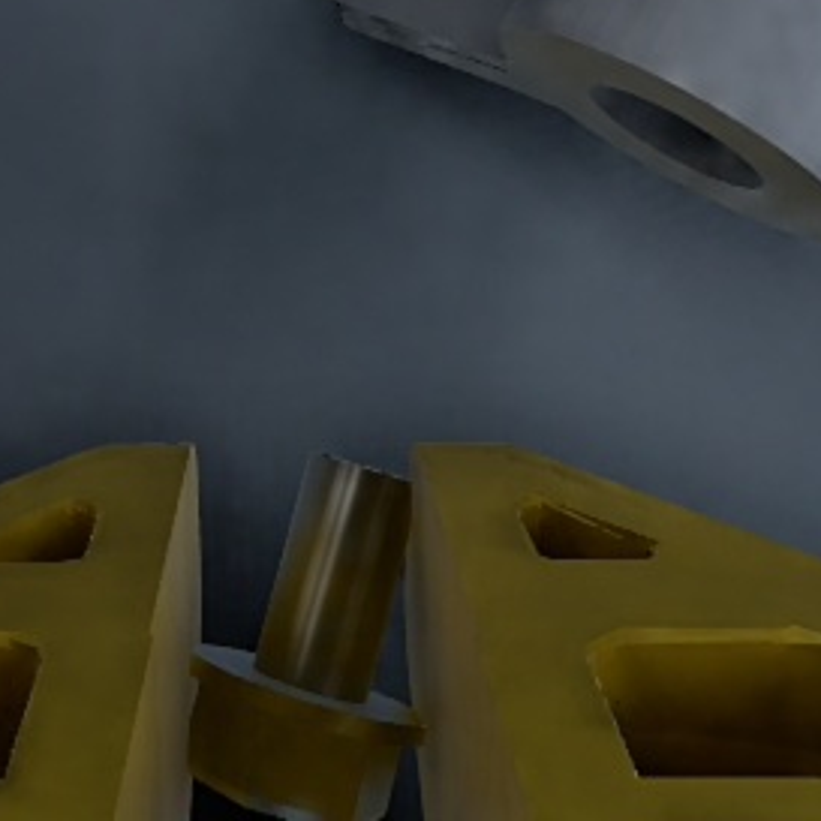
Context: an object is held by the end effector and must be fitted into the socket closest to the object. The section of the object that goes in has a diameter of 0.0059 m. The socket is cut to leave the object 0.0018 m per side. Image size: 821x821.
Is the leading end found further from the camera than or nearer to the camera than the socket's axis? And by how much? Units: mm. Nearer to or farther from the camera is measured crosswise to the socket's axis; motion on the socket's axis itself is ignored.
7.5 mm further
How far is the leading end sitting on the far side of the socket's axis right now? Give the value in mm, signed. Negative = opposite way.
7.5
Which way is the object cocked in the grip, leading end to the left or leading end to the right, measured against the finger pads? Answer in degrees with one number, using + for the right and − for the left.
16
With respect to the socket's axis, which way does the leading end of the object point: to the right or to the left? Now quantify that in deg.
16° left
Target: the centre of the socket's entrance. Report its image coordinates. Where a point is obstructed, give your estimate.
(674,137)
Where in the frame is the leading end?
(366,467)
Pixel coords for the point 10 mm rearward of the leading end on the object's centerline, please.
(314,663)
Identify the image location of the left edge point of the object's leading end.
(310,450)
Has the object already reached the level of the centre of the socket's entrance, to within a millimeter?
no
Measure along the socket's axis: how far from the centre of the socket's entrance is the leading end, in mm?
21.7 mm
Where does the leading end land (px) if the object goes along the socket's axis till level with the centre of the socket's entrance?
(574,113)
